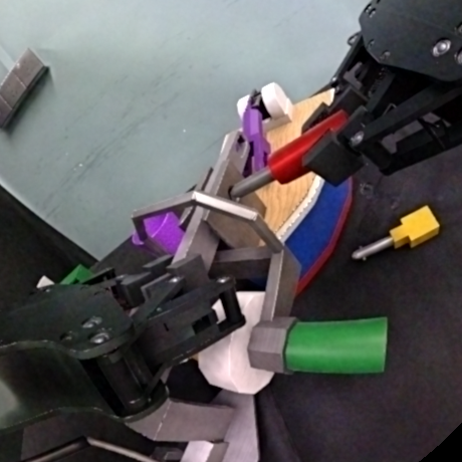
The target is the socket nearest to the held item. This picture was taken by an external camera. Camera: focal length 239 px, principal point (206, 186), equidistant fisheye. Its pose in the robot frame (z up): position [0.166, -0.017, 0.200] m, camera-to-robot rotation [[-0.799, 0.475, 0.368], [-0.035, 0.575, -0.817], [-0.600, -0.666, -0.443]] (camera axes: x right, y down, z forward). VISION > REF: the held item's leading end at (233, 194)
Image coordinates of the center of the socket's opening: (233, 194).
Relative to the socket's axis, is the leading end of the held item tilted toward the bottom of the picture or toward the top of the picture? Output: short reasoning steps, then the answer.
Leading end at (233, 194)
30 mm back along its center line: (273, 172)
If it were straight, that would be at (279, 181)
The difference has a component of 10.2 px toward the top of the picture
At about 1.97 px/mm, that's 10.2 / 1.97 = 5.2 mm
Its back end leans asin(5.2 / 30) = 10° that way, so its leading end points toward the bottom of the picture
Answer: down
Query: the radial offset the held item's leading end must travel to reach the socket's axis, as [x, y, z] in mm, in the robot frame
[-1.8, -4.9, -4.2]
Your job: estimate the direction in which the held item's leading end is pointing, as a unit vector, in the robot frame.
[0.92, -0.33, -0.21]
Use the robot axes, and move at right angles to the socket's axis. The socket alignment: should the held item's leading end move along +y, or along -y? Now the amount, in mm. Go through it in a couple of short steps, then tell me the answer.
Move toward the bottom of the picture ≈ 0.0 mm, along [0.23, 0.59, -0.77]
Move to the far side ≈ 6.7 mm, along [-0.27, -0.72, -0.64]
y: 0.0 × 0.59 + 6.7 × -0.72 = -4.8 mm
Answer: -y, 4.8 mm
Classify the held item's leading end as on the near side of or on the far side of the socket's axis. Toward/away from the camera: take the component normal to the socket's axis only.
near side
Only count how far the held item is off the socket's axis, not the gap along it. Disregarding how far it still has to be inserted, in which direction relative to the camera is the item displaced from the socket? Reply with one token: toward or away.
toward
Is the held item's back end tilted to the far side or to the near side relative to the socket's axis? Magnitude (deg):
near side, 7°
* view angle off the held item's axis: 50°
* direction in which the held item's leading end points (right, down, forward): [-0.60, 0.39, 0.70]
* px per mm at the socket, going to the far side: 0.9
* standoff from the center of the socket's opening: 4.1 mm
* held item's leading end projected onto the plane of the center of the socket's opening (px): (227, 196)
